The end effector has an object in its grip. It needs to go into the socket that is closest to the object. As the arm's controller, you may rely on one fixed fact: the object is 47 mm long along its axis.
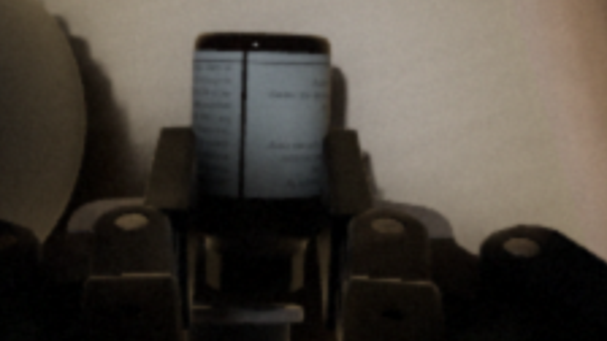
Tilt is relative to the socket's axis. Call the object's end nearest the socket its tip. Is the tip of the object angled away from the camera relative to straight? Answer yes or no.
yes
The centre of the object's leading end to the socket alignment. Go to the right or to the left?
Left
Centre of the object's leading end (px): [254, 284]
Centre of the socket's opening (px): [237, 305]
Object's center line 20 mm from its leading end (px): [257, 179]
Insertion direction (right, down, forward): [-0.02, 0.99, -0.11]
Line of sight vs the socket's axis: 87°
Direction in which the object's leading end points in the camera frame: [-0.03, 1.00, 0.07]
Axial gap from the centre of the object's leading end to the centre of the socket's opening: 4.0 mm
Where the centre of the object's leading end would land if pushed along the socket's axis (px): [254, 305]
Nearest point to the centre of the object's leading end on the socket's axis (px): [238, 284]
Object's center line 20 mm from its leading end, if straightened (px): [256, 179]
